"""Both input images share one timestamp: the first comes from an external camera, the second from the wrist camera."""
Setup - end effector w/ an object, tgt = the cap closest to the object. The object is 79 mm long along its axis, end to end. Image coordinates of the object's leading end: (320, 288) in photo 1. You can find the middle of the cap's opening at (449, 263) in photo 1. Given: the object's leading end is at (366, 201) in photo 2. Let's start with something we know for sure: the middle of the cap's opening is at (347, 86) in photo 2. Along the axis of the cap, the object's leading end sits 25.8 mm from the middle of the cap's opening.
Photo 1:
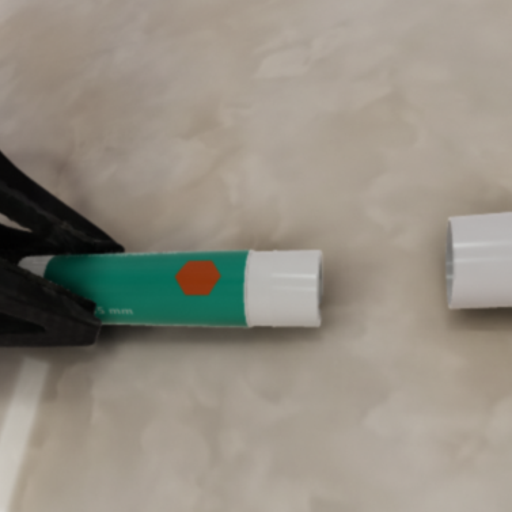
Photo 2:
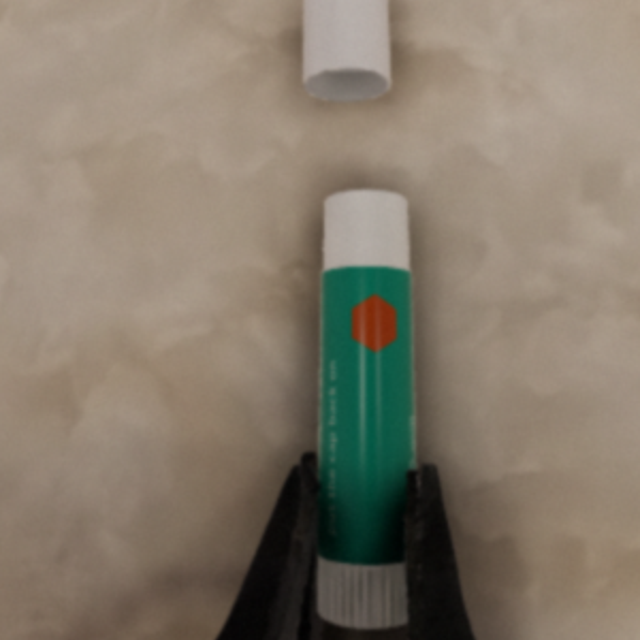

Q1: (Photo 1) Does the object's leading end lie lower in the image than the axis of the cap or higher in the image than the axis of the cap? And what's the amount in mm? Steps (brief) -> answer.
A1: Leading end at (320, 288), cap at (449, 263)
Gap along the axis ≈ 25.8 mm
Pushed straight in, it lands at (449, 282)
Its miss has a component of 19.4 px toward the bottom of the picture
Scale that way ≈ 4.71 px/mm
Offset = 19.4 / 4.71 = 4.1 mm
So: Lower, 4.1 mm

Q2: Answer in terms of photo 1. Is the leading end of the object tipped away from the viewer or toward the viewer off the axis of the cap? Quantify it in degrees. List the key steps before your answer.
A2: If it were straight, the object would be seen about 96° from end-on
It's seen about 93° from end-on
Its rear end leans 96 - 93 = 3° toward the viewer, so its leading end points away from the viewer
So: Away, 3 degrees

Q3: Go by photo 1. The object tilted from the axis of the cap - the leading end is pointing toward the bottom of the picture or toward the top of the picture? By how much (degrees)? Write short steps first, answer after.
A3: Leading end at (320, 288)
50 mm back along its center line: (121, 289)
If it were straight, that would be at (126, 297)
The difference has a component of 8.7 px toward the top of the picture
At about 3.71 px/mm, that's 8.7 / 3.71 = 2.3 mm
Its rear end leans asin(2.3 / 50) = 3° that way, so its leading end points toward the bottom of the picture
So: Down, 3 degrees
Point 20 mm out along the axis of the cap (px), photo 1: (347, 269)
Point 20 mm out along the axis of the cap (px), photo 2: (348, 173)
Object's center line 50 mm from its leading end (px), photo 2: (367, 446)
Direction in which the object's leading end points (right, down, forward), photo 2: [0.01, -0.96, 0.27]
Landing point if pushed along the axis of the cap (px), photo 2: (363, 88)
